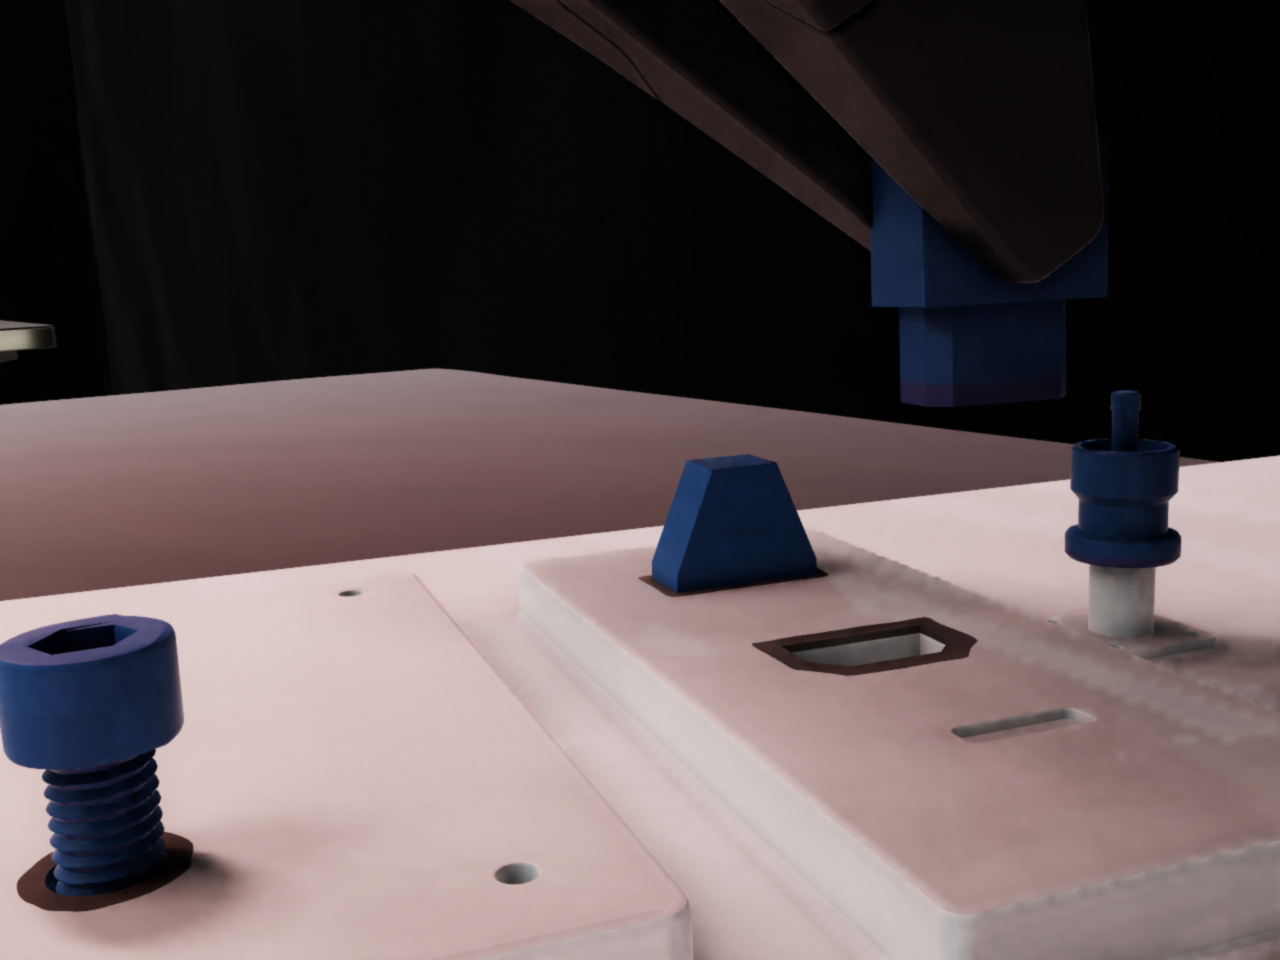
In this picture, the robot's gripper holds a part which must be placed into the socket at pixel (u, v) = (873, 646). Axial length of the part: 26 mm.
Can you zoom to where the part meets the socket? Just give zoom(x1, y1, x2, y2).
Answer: zoom(610, 150, 1280, 820)
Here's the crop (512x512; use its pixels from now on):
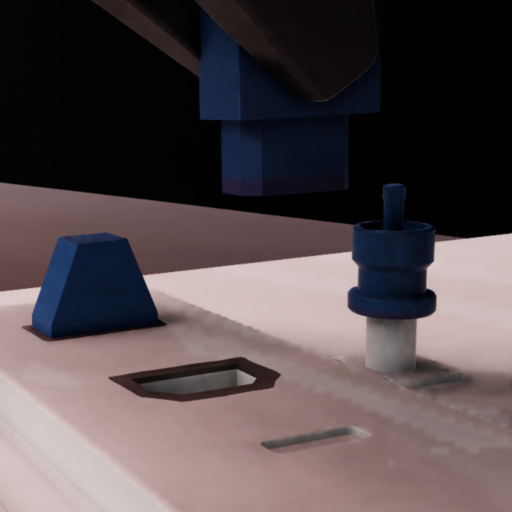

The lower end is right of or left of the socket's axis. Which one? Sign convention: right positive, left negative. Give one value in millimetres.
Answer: 12

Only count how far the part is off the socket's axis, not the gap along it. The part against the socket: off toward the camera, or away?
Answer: toward the camera

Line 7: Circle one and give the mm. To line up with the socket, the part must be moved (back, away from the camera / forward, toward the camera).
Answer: Back, away from the camera, 2 mm

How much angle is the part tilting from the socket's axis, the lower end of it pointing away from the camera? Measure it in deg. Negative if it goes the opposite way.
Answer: -1

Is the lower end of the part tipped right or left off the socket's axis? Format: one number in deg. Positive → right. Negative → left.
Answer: 1

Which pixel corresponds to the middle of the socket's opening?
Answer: x=201, y=379

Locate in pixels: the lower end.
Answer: x=288, y=190

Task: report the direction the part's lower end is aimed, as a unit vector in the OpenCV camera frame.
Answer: [0.05, 0.99, 0.15]

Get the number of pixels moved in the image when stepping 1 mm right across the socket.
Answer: 6.8

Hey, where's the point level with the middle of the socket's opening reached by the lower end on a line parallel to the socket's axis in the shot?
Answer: x=286, y=386

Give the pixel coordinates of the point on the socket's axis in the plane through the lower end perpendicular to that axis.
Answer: x=200, y=190
